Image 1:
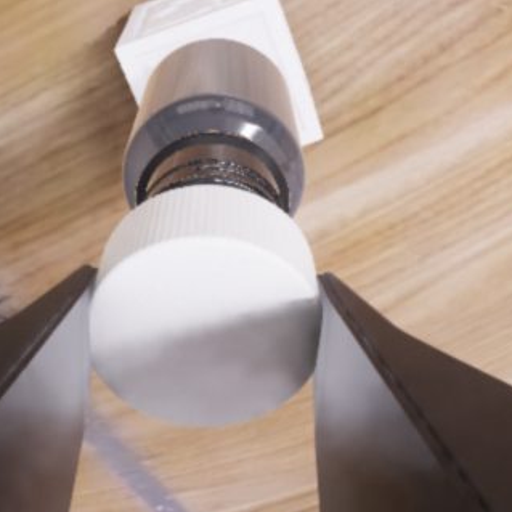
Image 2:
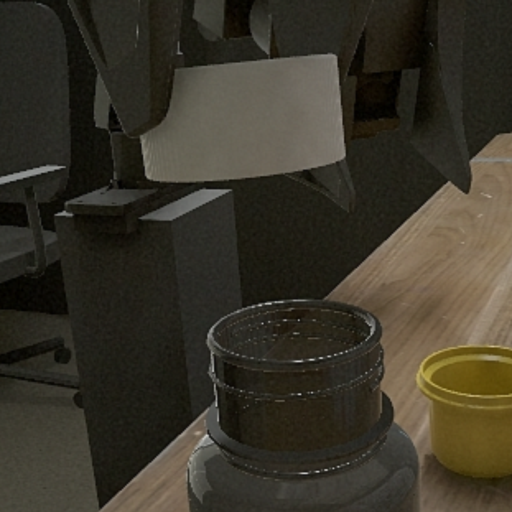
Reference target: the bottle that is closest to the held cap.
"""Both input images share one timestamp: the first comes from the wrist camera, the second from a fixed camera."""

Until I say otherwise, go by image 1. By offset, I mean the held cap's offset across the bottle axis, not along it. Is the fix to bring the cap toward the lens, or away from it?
Away from the lens, 12 mm.

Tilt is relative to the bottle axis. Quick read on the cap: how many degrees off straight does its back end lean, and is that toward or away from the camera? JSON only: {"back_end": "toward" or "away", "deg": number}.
{"back_end": "toward", "deg": 4}
